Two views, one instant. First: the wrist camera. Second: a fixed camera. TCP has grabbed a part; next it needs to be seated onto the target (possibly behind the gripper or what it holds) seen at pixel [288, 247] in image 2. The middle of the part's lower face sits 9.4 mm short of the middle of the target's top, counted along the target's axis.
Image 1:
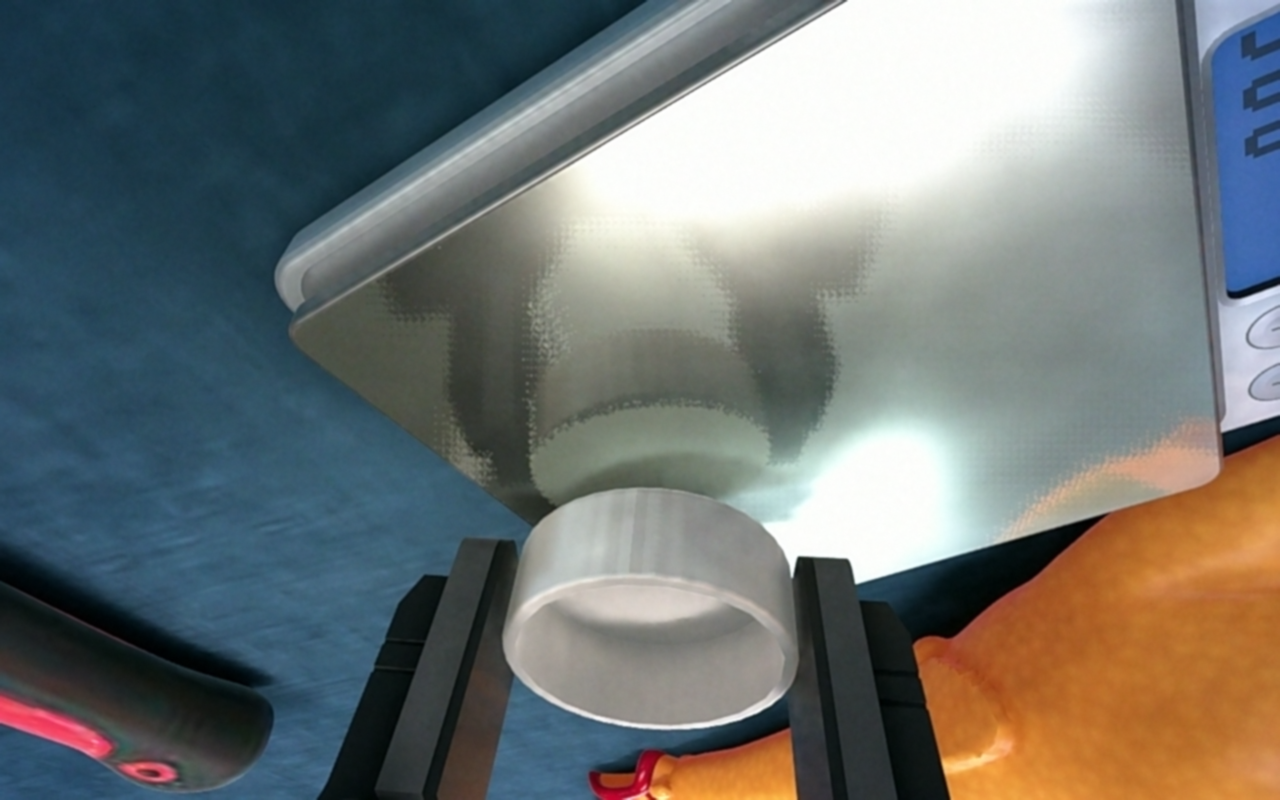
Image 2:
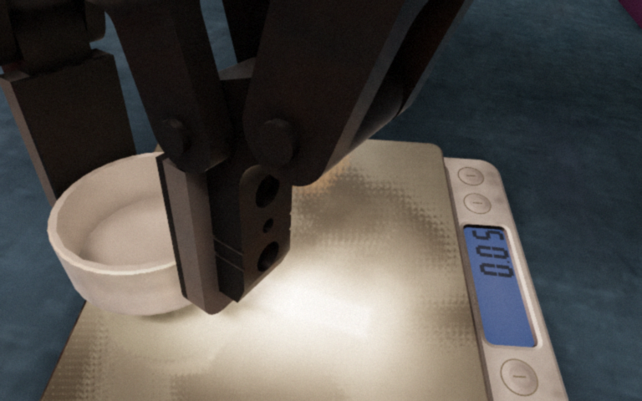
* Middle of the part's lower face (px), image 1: (655, 569)
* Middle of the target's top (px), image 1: (805, 416)
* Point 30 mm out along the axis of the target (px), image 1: (848, 618)
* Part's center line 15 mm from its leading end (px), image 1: (648, 659)
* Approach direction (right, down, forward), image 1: [-0.01, -0.74, 0.68]
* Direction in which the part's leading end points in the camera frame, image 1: [0.07, -0.67, 0.74]
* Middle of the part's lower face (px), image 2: (161, 249)
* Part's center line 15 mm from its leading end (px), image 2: (146, 204)
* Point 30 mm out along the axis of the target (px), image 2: (286, 171)
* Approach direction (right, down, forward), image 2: [-0.04, 0.66, 0.75]
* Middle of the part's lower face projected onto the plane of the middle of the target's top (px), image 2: (169, 270)
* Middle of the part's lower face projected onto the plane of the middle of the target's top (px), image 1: (653, 517)
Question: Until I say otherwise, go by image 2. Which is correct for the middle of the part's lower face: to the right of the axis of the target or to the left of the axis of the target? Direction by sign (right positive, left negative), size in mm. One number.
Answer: -32
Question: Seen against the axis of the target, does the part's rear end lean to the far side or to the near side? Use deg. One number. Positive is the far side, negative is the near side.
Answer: 7
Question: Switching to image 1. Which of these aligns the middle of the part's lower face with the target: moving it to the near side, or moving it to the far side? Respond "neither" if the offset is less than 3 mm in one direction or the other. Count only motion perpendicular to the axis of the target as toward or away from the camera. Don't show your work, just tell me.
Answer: Near side
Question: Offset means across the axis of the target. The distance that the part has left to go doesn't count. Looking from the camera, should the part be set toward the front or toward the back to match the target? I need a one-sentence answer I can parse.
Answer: It should be set toward the front.
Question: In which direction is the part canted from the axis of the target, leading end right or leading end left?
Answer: Right
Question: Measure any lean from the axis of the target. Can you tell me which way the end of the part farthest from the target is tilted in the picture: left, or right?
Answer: Left
